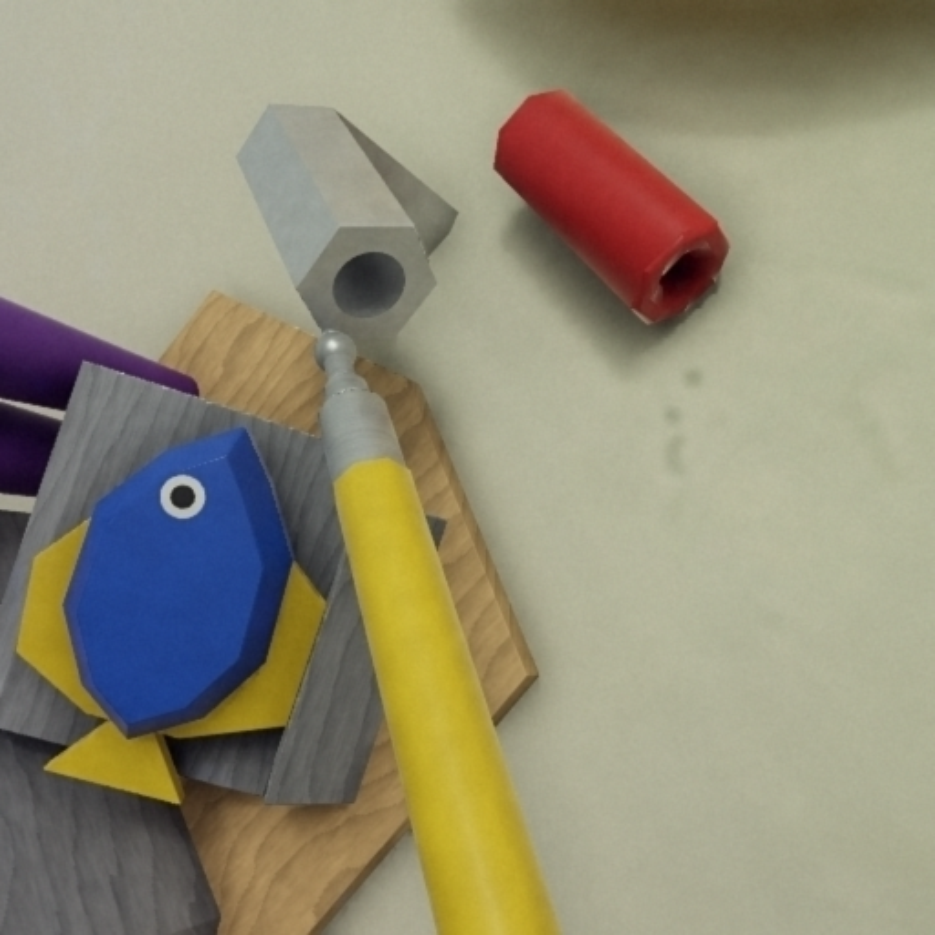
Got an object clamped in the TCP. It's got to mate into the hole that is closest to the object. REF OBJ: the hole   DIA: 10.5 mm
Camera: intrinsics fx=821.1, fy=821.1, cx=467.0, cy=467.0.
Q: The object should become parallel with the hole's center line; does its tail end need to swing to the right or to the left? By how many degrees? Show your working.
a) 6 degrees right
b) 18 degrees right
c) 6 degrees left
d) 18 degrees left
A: Leading end at x=329, y=333
50 mm back along its center line: x=411, y=625
If it were straight, that would be at x=459, y=607
The difference has a component of 50.4 px to the left
At about 9.77 px/mm, that's 50.4 / 9.77 = 5.2 mm
Its tail end leans asin(5.2 / 50) = 6° that way, so its leading end points to the right
Answer: a

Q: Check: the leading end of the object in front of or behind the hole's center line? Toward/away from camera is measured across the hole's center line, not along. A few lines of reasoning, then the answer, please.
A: Leading end at x=329, y=333, hole at x=369, y=285
Gap along the axis ≈ 0.3 mm
Pushed straight in, it lands at x=328, y=332
Its miss has a component of 22.9 px away from the viewer
Scale that way ≈ 5.85 px/mm
Offset = 22.9 / 5.85 = 3.9 mm
Answer: Behind

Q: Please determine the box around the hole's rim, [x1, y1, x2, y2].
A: [332, 251, 405, 318]

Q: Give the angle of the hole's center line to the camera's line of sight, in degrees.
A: 36 degrees

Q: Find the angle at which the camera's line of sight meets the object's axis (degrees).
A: 38 degrees

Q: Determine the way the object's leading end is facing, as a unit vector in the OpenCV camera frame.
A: [-0.28, -0.71, 0.65]

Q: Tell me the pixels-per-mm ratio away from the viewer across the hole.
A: 6.0
